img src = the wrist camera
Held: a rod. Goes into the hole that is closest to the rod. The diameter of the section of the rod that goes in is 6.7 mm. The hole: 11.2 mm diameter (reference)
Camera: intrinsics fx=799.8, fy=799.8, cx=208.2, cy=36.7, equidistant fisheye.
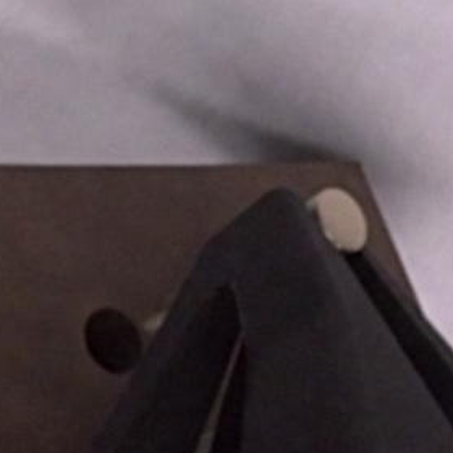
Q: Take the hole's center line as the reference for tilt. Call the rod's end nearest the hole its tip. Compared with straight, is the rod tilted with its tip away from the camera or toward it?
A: It's tilted with its tip away from the camera.
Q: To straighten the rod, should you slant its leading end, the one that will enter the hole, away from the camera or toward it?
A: toward
